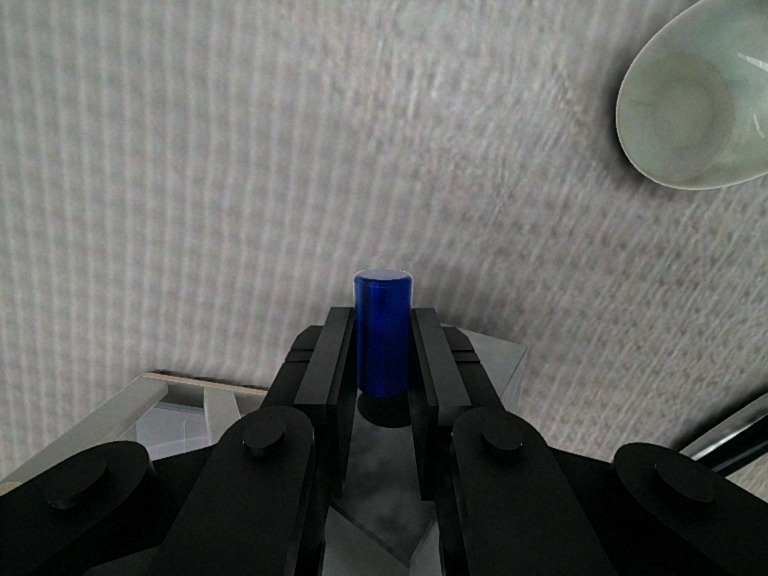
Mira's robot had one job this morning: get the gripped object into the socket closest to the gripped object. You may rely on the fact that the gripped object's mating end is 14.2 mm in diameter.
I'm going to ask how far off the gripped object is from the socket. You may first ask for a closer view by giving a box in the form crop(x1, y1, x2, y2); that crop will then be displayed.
crop(230, 240, 480, 490)
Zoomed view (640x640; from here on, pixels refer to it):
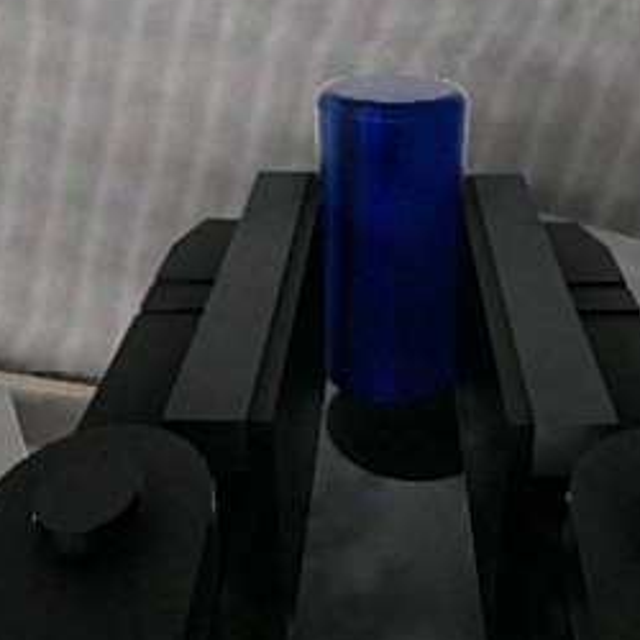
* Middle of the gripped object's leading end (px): (388, 362)
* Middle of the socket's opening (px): (413, 417)
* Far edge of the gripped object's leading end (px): (390, 328)
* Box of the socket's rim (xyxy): [325, 366, 501, 481]
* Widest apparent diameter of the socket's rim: 177 px
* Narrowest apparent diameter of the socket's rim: 115 px
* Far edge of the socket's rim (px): (413, 366)
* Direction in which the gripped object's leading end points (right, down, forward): [-0.01, 0.96, 0.27]
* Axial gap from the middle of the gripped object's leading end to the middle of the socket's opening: 7 mm
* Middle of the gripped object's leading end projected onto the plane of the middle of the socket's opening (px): (386, 418)
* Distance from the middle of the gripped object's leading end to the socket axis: 3 mm
